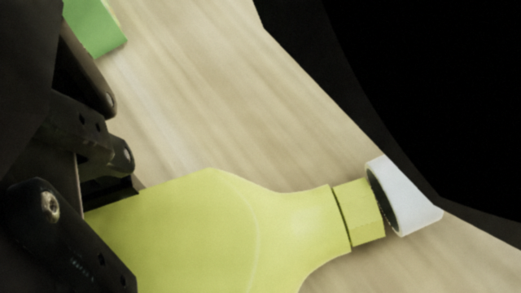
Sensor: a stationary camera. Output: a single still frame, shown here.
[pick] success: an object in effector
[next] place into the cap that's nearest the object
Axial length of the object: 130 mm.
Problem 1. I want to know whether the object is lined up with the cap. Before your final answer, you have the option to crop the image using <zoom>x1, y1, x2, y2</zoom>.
<zoom>190, 23, 460, 293</zoom>
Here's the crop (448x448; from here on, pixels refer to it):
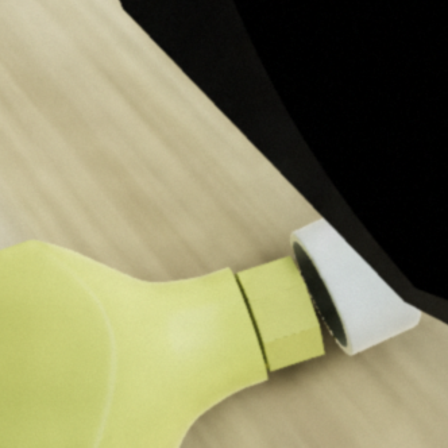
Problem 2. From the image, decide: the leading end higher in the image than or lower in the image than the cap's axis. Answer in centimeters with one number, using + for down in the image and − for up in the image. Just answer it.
0.06
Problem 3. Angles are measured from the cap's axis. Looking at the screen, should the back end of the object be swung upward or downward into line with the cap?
downward
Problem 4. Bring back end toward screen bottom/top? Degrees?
Toward screen bottom, 6.2°
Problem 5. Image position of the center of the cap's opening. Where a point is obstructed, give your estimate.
(319, 293)
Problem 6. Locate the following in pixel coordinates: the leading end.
(304, 304)
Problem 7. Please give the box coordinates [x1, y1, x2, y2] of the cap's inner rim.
[292, 241, 348, 347]
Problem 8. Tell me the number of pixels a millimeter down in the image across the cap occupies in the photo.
5.1
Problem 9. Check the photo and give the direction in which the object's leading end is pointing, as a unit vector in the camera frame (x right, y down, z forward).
[0.95, -0.32, -0.02]
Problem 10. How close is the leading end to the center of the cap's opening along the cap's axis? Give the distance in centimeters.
0.34 cm
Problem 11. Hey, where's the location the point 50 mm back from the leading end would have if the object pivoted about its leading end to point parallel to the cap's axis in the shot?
(81, 408)
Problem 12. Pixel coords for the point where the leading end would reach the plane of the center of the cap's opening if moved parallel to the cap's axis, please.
(319, 297)
